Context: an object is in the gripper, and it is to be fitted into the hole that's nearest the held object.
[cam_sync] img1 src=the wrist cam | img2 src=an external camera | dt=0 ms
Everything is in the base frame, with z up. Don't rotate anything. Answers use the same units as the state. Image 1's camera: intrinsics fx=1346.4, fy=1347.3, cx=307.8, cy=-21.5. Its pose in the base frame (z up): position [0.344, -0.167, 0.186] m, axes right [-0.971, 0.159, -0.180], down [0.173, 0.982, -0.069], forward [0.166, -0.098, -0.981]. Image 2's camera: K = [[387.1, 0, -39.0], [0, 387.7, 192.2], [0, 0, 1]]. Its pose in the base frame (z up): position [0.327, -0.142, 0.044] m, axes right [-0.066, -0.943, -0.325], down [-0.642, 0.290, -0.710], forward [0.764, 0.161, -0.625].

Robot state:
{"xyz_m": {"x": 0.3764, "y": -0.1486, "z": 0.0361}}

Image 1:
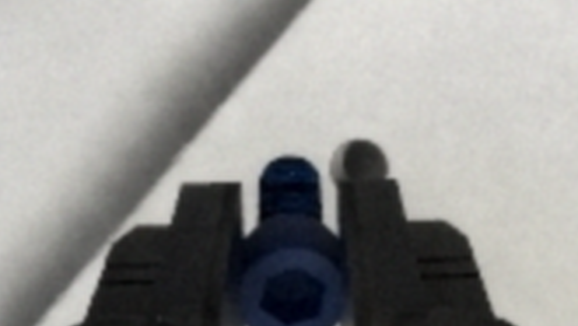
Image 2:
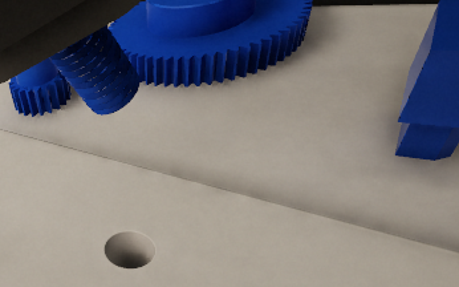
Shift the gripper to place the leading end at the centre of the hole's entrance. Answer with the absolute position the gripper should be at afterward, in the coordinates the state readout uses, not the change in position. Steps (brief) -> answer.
Now at {"x": 0.3764, "y": -0.1486, "z": 0.0361}
Move by {"x": -0.0042, "y": 0.0010, "z": -0.0328}
x: 0.3764 - 0.0042 = 0.3722
y: -0.1486 + 0.0010 = -0.1476
z: 0.0361 - 0.0328 = 0.0033
Answer: {"x": 0.3722, "y": -0.1476, "z": 0.0033}
